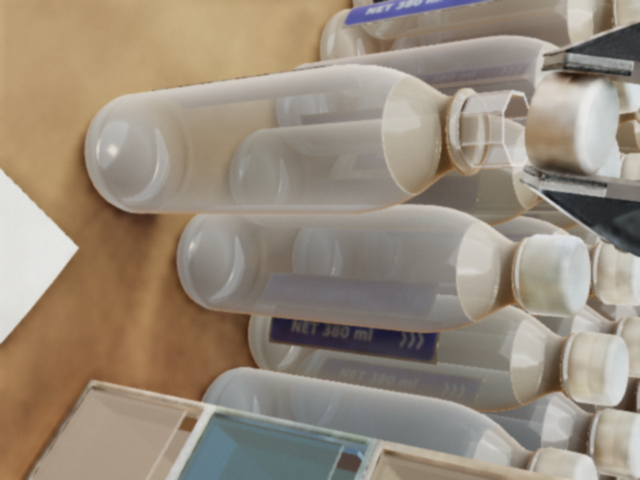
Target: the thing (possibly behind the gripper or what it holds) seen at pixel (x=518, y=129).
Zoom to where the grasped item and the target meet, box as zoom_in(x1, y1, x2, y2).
zoom_in(430, 50, 610, 230)
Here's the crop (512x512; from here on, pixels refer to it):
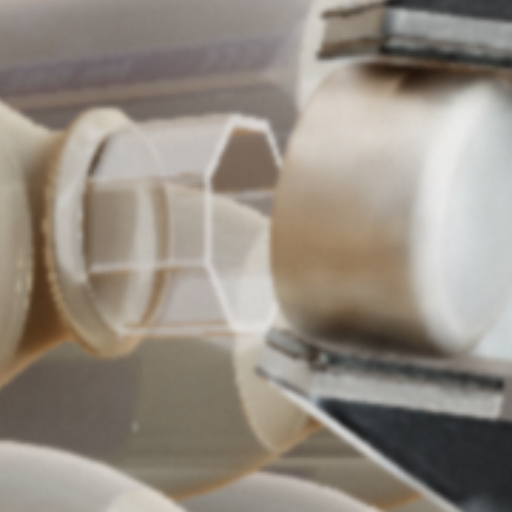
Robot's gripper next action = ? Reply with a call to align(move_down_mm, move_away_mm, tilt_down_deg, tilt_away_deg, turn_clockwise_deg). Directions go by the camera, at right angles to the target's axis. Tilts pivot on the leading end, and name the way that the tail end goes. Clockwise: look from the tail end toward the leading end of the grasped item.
align(1.9, -3.3, -11, 4, 0)
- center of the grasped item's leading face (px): (334, 202)
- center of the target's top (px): (250, 225)
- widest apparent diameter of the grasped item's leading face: 285 px
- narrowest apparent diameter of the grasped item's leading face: 118 px
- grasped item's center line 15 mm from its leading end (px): (461, 218)
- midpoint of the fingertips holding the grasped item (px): (324, 199)
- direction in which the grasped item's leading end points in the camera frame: [-0.75, -0.22, 0.62]
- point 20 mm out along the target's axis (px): (422, 213)
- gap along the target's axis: 9 mm
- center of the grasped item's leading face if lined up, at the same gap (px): (324, 220)
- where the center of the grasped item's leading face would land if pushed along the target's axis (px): (260, 207)
